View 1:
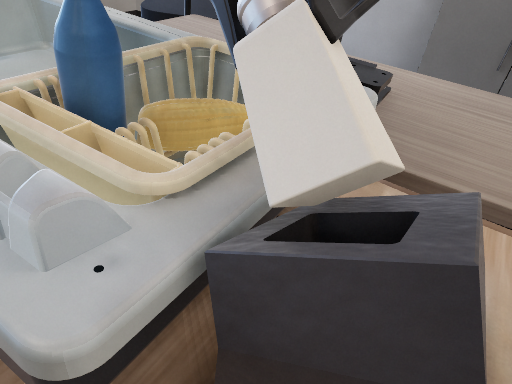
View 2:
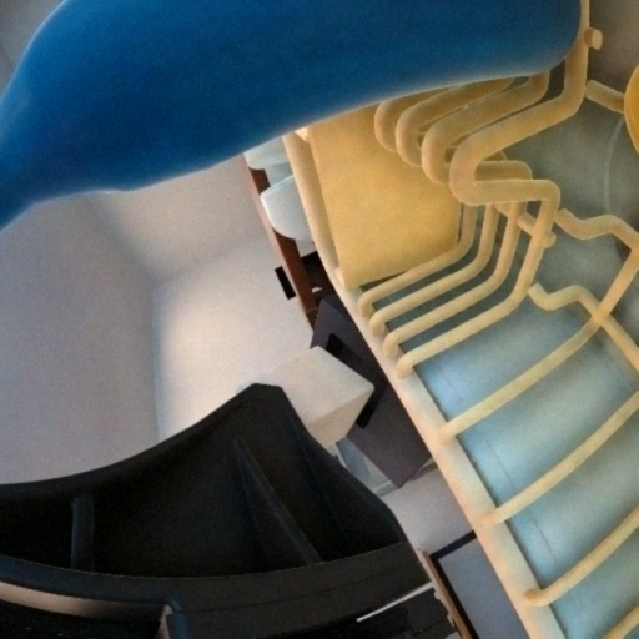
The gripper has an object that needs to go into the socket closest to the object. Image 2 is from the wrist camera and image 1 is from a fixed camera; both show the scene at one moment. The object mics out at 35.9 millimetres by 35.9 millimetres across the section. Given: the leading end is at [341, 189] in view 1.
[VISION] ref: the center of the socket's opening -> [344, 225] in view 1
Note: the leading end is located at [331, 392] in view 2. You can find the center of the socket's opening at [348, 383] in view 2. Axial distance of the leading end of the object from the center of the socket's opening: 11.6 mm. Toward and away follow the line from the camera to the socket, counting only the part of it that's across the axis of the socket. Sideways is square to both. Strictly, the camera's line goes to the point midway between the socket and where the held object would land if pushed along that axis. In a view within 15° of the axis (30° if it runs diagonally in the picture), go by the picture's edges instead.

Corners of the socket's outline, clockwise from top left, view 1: [259, 240], [311, 213], [420, 211], [398, 244]
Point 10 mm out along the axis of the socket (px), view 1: [341, 194]
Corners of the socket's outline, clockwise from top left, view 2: [330, 330], [389, 383], [363, 430], [315, 382]
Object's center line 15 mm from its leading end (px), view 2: [314, 402]
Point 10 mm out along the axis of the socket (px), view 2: [334, 391]
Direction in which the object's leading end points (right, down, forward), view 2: [0.55, -0.12, 0.82]
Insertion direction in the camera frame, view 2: [0.75, -0.30, 0.60]
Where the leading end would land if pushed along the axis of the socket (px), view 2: [347, 383]
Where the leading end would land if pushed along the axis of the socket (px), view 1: [345, 225]
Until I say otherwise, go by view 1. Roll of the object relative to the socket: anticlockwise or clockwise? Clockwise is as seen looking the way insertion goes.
Anticlockwise
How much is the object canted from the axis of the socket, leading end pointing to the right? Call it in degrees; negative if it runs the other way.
14
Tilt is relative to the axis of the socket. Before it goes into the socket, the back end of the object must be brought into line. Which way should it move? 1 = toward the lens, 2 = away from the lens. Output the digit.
1
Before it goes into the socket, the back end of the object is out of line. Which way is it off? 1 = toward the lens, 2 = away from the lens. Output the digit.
2
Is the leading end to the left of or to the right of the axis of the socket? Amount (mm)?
0.1 mm right
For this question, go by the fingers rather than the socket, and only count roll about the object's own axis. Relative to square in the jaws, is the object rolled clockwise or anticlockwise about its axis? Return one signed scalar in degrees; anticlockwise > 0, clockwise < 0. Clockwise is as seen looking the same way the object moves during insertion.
3
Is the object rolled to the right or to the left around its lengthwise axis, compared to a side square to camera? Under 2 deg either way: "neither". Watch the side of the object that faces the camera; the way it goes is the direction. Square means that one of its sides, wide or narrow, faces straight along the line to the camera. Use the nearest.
Left
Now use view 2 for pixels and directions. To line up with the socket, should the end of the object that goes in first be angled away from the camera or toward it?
toward
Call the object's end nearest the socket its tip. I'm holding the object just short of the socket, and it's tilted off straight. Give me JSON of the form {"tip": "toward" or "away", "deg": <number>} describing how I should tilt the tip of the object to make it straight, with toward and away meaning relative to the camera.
{"tip": "toward", "deg": 20}
